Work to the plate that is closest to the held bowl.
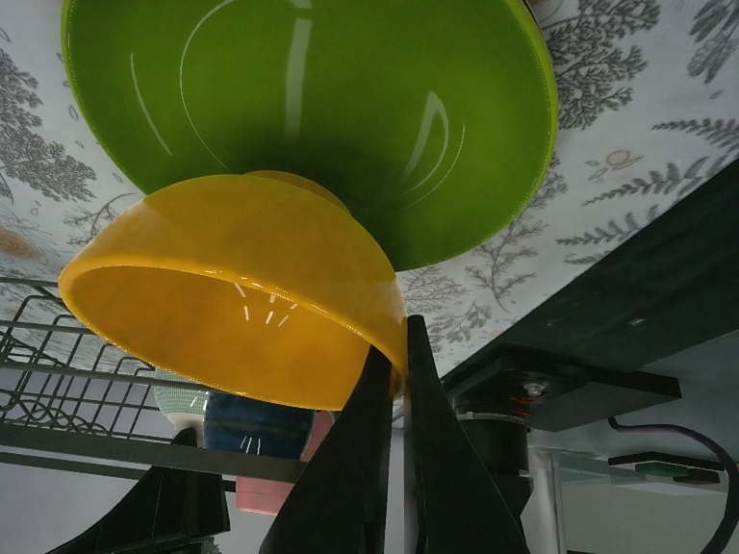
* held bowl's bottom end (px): (291,217)
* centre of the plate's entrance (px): (311,158)
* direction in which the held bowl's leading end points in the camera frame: [0.19, -0.84, 0.51]
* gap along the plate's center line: 2.2 mm
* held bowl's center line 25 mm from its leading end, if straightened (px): (278,271)
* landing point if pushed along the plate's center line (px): (292,212)

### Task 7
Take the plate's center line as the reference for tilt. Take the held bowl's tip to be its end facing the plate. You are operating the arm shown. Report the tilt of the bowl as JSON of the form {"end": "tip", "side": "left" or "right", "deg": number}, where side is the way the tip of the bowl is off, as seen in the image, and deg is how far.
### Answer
{"end": "tip", "side": "right", "deg": 5}

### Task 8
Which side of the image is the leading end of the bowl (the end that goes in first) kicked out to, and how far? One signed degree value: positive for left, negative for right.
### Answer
-5°

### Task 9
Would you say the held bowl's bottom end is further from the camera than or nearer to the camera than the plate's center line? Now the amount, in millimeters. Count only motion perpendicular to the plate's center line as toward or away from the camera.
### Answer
further, 33.4 mm

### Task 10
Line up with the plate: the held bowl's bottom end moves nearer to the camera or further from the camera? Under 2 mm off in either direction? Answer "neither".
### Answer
nearer

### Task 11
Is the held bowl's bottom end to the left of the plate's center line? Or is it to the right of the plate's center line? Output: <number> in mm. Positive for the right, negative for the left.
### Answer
-1.8

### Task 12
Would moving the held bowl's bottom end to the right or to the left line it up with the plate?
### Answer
right
